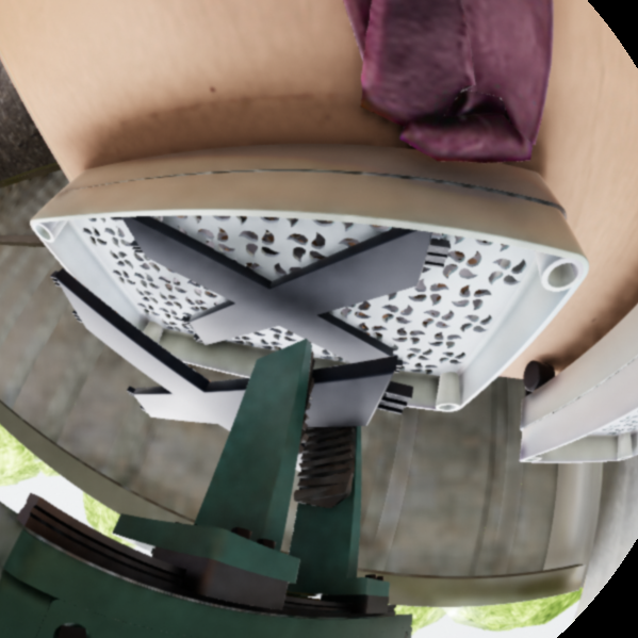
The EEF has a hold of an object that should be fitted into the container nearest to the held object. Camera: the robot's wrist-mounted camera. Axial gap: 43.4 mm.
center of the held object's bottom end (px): (218, 399)
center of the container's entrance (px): (262, 330)
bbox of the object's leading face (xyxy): [55, 264, 427, 482]
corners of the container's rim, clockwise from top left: (29, 223), (588, 262), (453, 411), (143, 349)
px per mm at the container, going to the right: 1.8
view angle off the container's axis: 63 degrees
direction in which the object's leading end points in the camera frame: [0.41, -0.67, 0.62]
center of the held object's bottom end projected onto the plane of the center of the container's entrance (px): (243, 333)
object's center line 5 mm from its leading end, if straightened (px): (215, 407)
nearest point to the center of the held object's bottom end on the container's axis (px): (237, 401)
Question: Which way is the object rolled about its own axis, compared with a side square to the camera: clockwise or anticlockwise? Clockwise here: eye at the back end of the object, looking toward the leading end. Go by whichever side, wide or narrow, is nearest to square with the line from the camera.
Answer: anticlockwise
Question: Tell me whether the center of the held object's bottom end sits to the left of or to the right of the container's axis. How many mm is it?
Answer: 10 mm left
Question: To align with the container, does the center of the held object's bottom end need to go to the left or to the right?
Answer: right
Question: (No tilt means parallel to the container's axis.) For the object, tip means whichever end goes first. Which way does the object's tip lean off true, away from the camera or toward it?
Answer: Away
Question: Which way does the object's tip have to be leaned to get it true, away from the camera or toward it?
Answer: Toward
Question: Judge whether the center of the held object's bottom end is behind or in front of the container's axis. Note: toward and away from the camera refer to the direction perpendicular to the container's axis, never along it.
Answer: behind
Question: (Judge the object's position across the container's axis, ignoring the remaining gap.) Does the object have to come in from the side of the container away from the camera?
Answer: Yes
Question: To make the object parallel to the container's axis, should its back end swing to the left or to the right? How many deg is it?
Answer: 7 degrees right
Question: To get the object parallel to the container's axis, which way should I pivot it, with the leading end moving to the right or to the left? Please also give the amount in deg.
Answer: 7 degrees left
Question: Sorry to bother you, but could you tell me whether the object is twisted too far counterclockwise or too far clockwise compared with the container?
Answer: Clockwise
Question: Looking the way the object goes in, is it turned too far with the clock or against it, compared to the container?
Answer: With it
